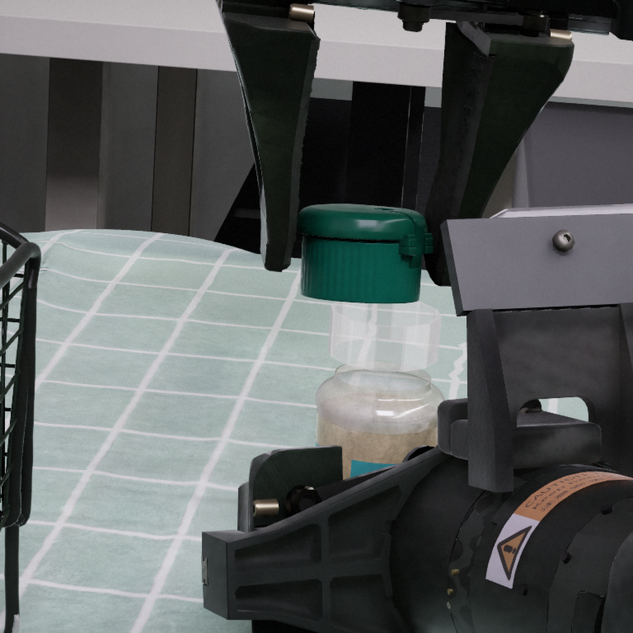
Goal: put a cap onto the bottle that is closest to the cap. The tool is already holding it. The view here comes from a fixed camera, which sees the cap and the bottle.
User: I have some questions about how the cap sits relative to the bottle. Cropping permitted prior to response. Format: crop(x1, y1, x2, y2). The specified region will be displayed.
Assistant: crop(210, 130, 520, 440)
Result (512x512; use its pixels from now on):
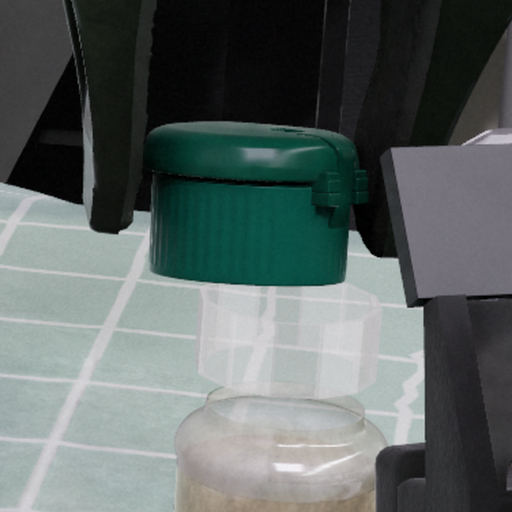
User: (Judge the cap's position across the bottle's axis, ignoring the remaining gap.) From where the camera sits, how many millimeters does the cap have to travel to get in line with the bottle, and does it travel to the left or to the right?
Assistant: 8 mm, to the right
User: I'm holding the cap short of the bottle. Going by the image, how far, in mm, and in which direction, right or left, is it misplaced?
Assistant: 8 mm, left
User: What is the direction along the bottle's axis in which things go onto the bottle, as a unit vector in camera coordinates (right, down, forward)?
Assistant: [-0.07, 0.96, 0.28]
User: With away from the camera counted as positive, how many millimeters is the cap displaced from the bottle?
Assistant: -4 mm
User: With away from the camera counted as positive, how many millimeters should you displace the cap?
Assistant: 4 mm
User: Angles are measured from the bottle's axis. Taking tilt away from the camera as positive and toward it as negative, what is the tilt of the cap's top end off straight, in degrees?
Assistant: +10.2°
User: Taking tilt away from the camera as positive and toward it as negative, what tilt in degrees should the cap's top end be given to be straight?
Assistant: -10.2°
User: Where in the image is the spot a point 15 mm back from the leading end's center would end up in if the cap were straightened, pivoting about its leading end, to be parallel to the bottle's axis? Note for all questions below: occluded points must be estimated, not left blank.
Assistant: [253, 190]
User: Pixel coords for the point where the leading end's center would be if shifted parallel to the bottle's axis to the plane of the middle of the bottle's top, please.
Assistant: [245, 301]
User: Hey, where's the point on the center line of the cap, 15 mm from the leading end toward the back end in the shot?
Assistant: [251, 187]
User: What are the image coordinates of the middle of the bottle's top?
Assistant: [290, 298]
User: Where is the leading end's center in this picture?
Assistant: [246, 276]
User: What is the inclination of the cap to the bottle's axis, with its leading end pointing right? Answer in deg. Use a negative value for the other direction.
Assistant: +1.5
